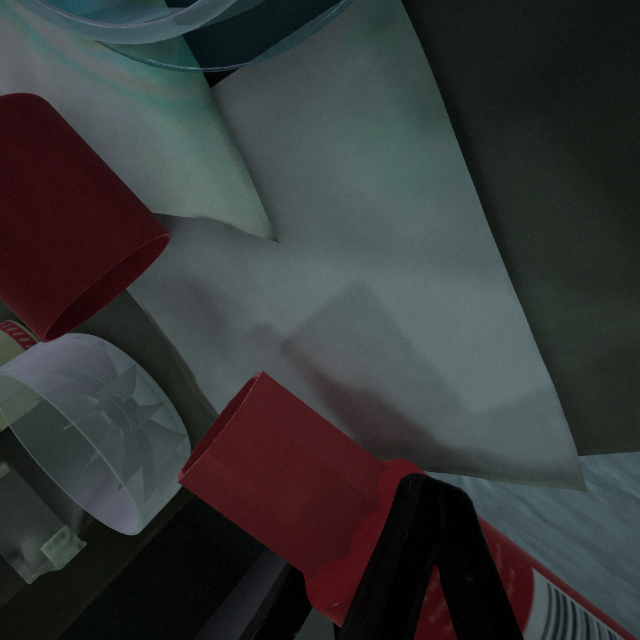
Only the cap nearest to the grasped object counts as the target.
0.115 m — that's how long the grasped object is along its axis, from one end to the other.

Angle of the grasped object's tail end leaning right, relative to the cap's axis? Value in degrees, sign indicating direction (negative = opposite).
9
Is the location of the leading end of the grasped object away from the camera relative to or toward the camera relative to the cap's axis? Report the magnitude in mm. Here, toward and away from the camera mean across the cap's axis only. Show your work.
Leading end at [219, 423], cap at [109, 287]
Gap along the axis ≈ 35.6 mm
Pushed straight in, it lands at [95, 293]
Its miss has a component of 4.8 px toward the camera
Scale that way ≈ 0.81 px/mm
Offset = 4.8 / 0.81 = 5.9 mm
Final answer: 5.9 mm toward
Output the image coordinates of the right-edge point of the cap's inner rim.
[168, 237]
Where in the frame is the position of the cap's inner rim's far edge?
[116, 295]
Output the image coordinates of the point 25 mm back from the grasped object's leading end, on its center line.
[315, 495]
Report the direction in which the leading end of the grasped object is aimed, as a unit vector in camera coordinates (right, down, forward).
[-0.78, -0.62, -0.12]
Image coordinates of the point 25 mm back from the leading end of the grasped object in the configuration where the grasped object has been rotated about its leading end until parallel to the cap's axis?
[301, 510]
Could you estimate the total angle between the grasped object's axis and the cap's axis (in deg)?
9
